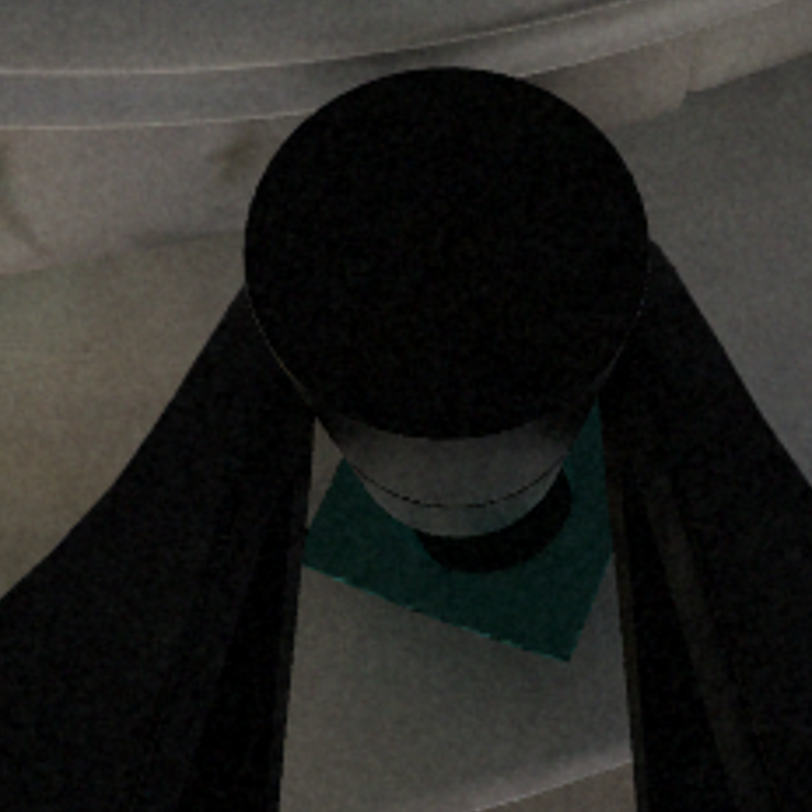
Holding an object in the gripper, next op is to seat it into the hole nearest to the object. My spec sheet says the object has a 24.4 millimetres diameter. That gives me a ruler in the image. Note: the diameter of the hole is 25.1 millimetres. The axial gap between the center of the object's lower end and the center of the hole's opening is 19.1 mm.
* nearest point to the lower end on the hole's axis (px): (468,464)
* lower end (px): (458,439)

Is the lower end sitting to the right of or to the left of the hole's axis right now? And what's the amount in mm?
left, 1.2 mm

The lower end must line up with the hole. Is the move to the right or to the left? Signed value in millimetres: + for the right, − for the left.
1.2
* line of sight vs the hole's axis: 7.9 degrees
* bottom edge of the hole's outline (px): (479,573)

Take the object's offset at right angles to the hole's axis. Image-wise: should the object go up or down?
Down

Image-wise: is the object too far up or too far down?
Too far up

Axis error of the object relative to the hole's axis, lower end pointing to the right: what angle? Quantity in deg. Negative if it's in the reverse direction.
-3.9

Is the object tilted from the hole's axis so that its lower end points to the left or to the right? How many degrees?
left, 3.9 degrees
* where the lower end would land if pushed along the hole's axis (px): (469,461)
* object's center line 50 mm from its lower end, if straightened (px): (407,340)
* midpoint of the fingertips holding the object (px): (456,288)
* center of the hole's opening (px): (478,483)
